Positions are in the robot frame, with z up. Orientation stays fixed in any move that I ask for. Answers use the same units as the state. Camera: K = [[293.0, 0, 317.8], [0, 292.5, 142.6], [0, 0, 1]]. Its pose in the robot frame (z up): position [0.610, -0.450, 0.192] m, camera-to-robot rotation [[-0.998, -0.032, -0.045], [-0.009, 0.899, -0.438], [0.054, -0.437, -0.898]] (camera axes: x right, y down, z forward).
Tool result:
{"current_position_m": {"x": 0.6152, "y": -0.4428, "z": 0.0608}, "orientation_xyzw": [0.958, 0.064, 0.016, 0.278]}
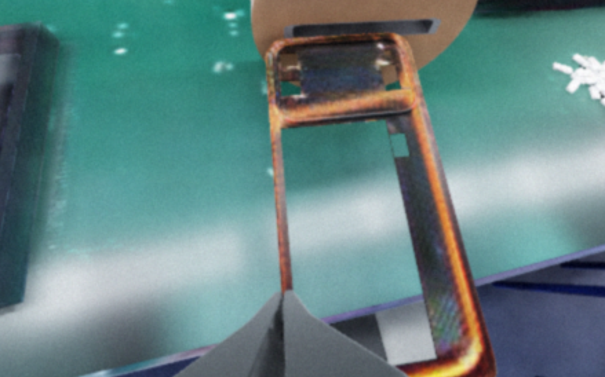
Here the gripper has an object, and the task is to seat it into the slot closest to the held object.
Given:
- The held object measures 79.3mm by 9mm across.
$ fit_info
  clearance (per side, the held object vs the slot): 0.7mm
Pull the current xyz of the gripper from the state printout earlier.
{"x": 0.6152, "y": -0.4428, "z": 0.0608}
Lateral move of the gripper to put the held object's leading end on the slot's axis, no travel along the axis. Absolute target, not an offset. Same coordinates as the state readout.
{"x": 0.5990, "y": -0.4450, "z": 0.0627}
